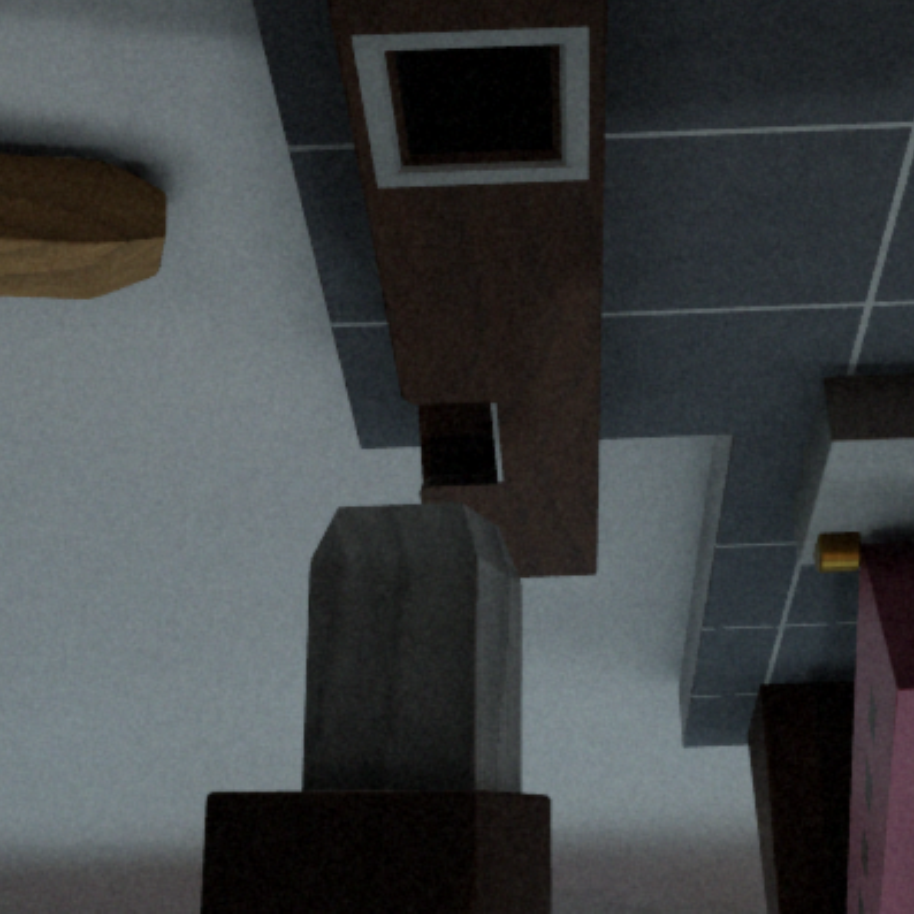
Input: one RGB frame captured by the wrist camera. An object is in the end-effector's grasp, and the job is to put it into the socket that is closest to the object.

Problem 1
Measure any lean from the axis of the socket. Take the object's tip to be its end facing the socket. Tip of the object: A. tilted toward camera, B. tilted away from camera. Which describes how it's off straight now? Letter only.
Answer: A
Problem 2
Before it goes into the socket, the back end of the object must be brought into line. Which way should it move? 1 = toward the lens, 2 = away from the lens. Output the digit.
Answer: 1
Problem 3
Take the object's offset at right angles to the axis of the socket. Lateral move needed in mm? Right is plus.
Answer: 3.9 mm
